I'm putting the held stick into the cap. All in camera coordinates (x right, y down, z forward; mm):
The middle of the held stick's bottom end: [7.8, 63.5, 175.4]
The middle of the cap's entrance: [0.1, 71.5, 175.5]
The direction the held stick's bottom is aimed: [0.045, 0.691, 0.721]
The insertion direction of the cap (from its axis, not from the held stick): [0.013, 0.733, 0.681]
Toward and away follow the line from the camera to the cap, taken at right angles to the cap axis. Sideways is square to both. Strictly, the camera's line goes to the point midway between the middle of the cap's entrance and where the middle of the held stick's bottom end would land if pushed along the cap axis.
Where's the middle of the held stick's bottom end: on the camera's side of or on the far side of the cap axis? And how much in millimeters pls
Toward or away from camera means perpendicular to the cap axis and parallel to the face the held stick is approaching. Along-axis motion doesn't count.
far side, 5.5 mm
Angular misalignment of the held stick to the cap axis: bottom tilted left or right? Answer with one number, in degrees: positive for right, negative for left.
2
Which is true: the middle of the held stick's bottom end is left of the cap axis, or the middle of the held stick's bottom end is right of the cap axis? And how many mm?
right, 7.7 mm
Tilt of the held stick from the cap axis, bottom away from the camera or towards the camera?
away
